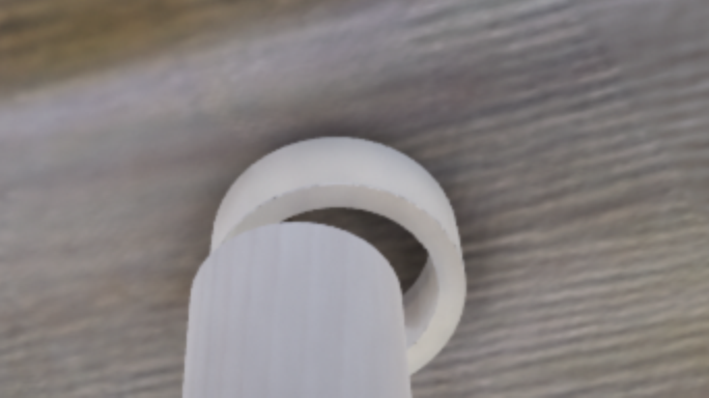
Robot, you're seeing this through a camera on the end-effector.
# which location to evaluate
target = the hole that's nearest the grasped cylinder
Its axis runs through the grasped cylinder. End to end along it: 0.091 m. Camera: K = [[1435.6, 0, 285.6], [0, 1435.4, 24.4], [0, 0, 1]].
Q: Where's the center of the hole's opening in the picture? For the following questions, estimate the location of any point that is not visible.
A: x=336, y=293
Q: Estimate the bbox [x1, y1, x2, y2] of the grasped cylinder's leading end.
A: [190, 221, 400, 377]
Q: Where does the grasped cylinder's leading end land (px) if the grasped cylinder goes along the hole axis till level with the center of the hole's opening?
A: x=296, y=219
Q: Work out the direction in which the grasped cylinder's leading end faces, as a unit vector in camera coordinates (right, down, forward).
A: [0.00, -0.54, 0.84]
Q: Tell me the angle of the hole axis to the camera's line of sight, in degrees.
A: 35.8°
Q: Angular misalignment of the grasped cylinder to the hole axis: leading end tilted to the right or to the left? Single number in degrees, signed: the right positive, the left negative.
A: -0.1
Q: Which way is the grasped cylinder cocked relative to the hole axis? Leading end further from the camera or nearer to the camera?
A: nearer
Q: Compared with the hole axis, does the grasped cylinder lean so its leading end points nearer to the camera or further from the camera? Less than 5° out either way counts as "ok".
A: nearer
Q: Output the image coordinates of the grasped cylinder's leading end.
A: x=296, y=302
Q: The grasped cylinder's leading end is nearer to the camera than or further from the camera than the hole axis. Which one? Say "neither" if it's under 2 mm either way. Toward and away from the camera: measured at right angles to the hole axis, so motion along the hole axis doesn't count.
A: nearer
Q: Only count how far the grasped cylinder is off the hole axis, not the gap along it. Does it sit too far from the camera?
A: No.
